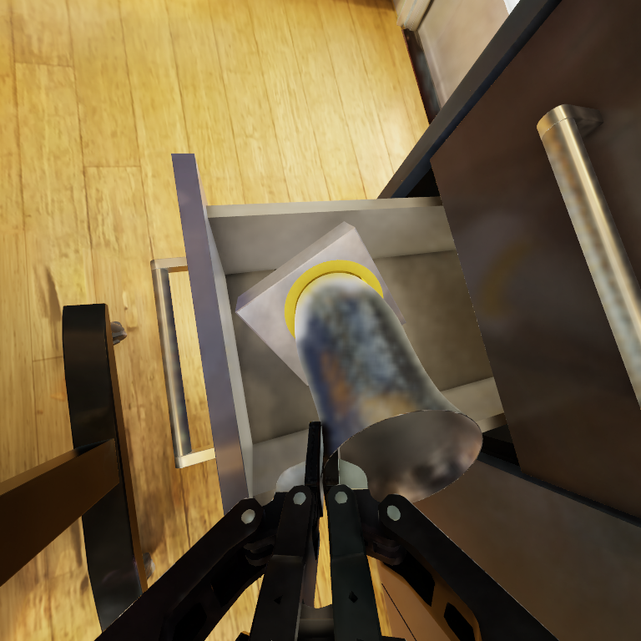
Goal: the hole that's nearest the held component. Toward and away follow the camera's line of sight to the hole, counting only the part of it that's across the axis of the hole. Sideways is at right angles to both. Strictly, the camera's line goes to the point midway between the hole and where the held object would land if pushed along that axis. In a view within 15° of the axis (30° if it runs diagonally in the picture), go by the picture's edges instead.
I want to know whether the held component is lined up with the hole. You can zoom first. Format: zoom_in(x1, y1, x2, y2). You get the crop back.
zoom_in(230, 200, 550, 520)
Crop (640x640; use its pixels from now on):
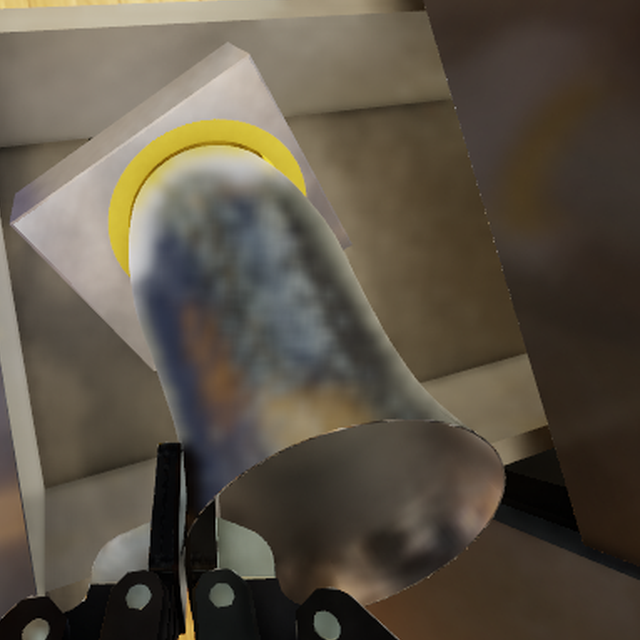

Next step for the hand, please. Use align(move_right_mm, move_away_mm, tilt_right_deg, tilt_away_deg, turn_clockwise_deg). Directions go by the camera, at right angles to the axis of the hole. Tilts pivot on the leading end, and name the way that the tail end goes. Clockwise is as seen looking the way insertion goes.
align(0.0, 7.6, 3, -1, 0)

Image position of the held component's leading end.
[210, 220]

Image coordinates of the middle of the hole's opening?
[210, 219]

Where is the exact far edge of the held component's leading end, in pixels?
[241, 275]

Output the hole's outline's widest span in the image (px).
163 px

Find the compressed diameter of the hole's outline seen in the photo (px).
141 px

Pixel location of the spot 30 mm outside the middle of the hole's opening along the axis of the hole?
[225, 247]

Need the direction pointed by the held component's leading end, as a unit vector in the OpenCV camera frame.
[-0.15, -0.51, 0.85]

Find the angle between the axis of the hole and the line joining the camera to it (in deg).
30.0°

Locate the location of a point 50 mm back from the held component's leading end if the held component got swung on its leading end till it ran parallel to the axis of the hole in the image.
[239, 273]

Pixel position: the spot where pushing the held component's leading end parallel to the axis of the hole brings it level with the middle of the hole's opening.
[204, 208]
